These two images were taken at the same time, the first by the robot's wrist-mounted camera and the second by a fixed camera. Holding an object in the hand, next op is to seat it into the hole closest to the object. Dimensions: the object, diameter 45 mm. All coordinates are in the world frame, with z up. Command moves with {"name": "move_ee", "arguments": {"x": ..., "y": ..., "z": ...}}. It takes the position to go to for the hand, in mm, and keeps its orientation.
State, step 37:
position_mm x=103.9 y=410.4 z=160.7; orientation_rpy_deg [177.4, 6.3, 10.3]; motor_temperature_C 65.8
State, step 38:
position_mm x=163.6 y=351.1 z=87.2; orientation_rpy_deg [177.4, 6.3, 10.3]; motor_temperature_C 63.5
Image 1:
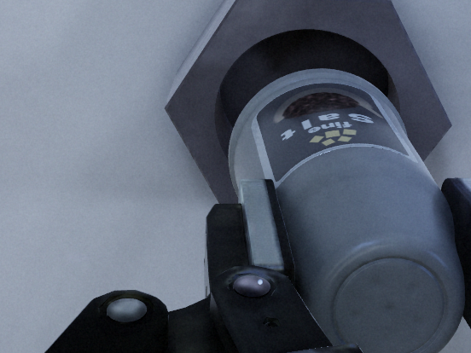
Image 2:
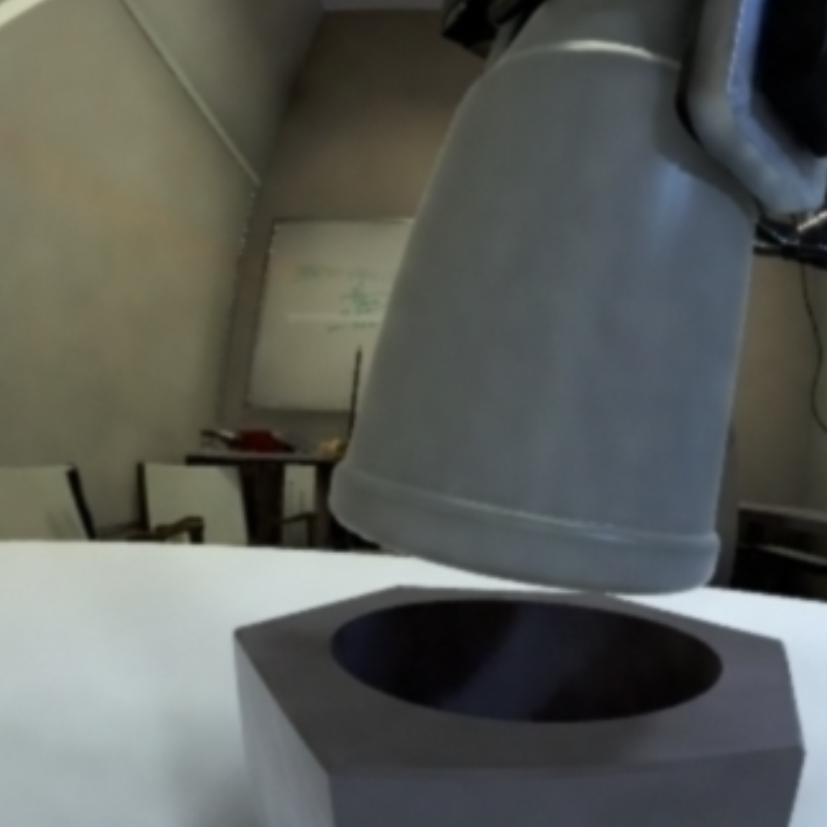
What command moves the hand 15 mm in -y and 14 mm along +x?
{"name": "move_ee", "arguments": {"x": 177.6, "y": 336.1, "z": 87.2}}
